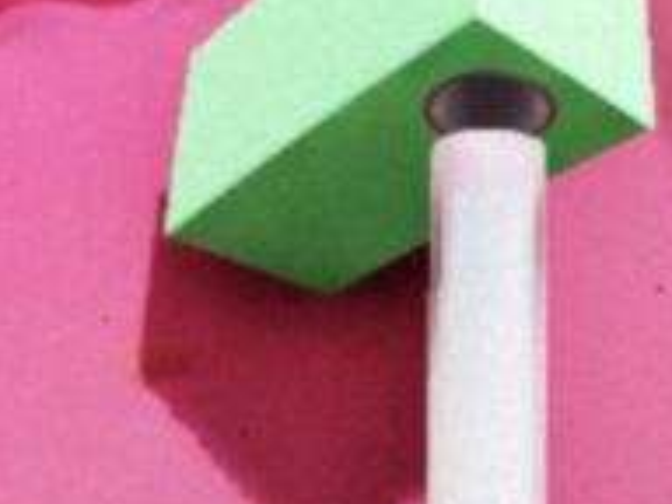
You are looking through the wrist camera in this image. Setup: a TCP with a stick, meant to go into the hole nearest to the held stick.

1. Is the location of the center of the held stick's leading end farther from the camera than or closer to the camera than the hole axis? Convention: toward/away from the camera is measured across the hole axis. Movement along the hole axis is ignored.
Closer
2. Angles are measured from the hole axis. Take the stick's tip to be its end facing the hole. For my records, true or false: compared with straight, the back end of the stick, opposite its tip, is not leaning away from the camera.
False
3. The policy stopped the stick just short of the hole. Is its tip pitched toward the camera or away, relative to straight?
Its tip is pitched toward the camera.
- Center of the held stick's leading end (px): [488, 149]
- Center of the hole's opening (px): [489, 110]
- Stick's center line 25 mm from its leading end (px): [486, 423]
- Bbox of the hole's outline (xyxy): [432, 76, 547, 142]
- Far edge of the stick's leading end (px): [488, 166]
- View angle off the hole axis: 54 degrees
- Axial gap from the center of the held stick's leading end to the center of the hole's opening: 5.6 mm
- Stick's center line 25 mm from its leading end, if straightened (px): [486, 405]
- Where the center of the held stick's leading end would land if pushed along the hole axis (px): [489, 99]
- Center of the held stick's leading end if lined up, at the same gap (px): [489, 159]
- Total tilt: 14 degrees
